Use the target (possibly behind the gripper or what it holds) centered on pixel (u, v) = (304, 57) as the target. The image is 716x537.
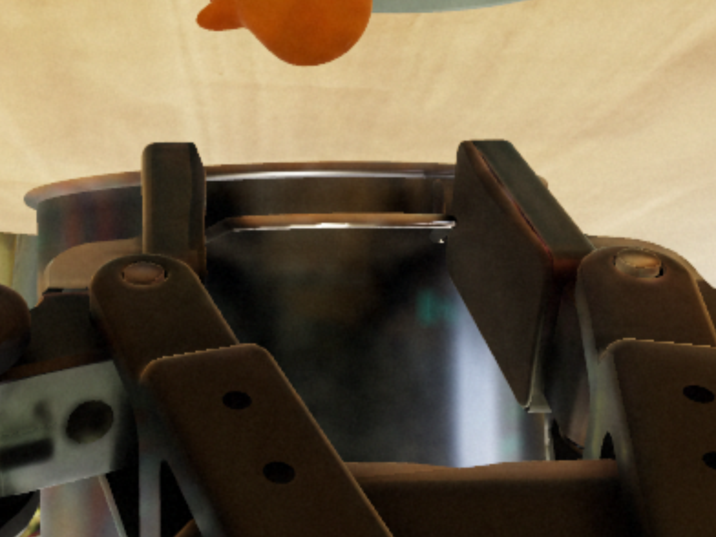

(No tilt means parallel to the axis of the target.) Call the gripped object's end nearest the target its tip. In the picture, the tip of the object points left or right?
left

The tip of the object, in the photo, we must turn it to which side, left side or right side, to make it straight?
right

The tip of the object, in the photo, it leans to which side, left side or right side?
left

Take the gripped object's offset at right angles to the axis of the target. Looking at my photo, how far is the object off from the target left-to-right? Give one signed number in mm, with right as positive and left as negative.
-3 mm

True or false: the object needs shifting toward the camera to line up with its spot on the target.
True

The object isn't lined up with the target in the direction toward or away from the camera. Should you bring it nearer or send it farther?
Nearer

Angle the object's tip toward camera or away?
away

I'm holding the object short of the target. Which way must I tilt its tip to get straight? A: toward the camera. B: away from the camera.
B

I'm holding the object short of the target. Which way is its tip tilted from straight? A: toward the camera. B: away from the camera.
A
